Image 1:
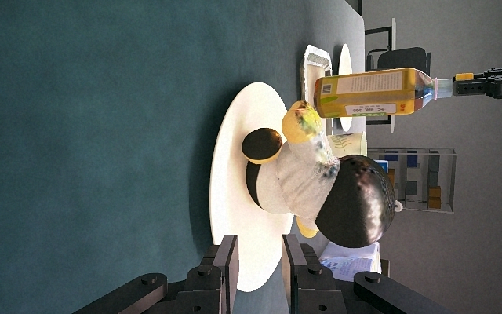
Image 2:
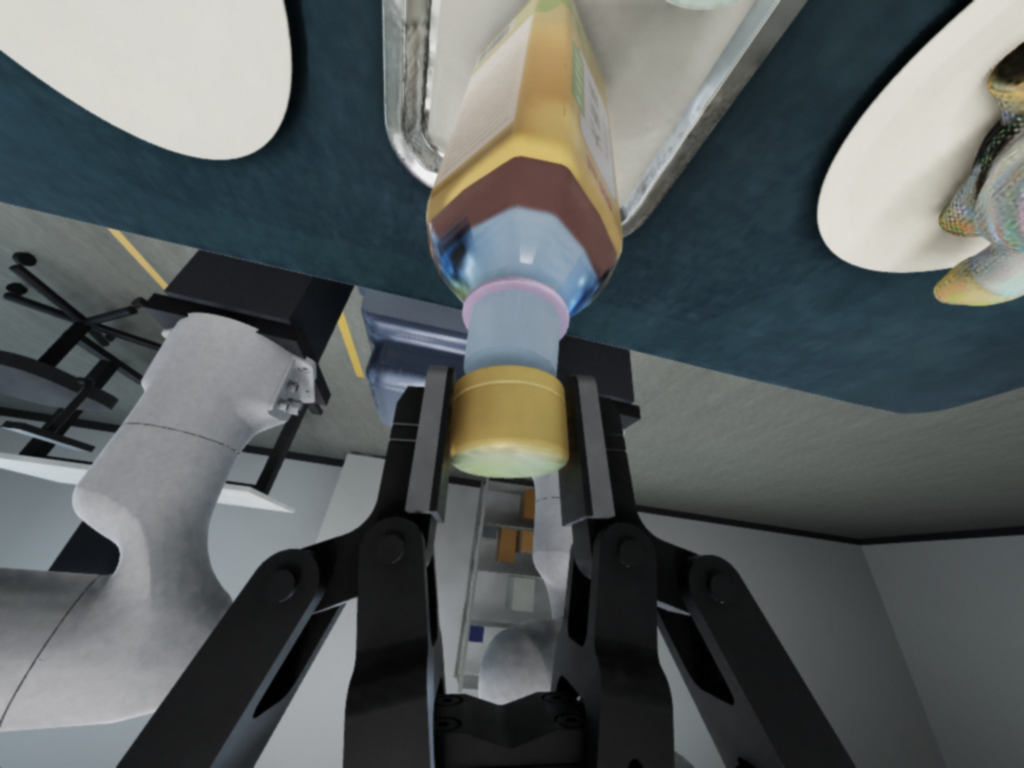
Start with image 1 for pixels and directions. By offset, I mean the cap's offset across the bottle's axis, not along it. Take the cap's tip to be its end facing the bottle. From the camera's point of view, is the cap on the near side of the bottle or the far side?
The near side.

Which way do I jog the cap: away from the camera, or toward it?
away

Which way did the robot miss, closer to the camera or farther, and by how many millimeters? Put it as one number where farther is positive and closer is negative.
-1.2 mm

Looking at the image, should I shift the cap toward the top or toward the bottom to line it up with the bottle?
Shift it toward the bottom of the image.

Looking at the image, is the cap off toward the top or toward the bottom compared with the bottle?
It's off toward the top of the image.

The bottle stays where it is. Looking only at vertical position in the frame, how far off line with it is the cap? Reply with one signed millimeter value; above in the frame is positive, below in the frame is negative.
+3.2 mm

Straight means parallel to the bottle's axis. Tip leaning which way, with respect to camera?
Away from the camera.
